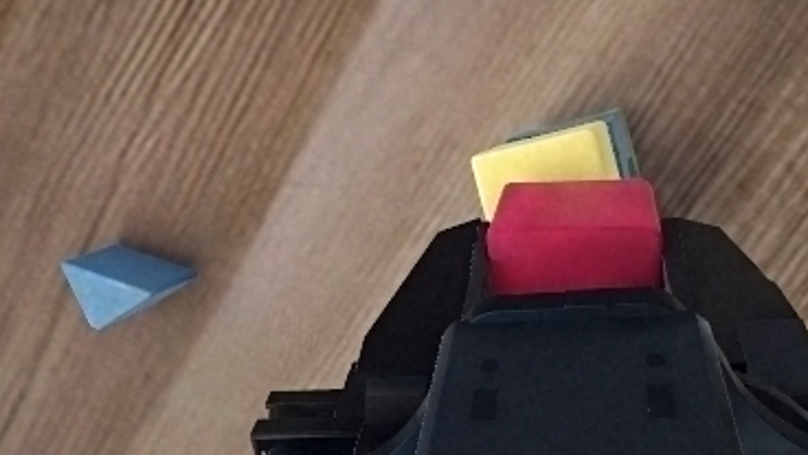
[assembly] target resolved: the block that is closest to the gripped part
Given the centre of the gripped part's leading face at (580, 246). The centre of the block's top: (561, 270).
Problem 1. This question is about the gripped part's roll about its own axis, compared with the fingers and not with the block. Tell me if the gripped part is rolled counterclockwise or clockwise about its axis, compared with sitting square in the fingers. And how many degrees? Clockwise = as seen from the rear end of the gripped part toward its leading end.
clockwise, 2°
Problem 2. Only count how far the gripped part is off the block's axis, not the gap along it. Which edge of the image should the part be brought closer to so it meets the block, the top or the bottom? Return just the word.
bottom
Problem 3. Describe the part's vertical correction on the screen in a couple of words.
Move it down
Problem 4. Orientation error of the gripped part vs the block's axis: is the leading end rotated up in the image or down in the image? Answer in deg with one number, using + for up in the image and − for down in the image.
10
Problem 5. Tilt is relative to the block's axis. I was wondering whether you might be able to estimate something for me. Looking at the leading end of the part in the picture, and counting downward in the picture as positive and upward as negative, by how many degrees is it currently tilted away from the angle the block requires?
-10°
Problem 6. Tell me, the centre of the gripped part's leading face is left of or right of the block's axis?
right
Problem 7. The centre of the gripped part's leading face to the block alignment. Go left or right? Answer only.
left
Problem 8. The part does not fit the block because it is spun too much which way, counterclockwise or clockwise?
clockwise
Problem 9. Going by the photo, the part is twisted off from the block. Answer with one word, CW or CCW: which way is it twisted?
CW
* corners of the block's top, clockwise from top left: (469, 156), (589, 127), (657, 389), (534, 407)
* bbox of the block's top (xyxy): [469, 127, 657, 407]
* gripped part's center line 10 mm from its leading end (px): (580, 265)
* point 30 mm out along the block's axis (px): (538, 308)
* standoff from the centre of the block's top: 10.8 mm
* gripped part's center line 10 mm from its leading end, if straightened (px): (574, 256)
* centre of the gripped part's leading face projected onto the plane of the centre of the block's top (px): (586, 235)
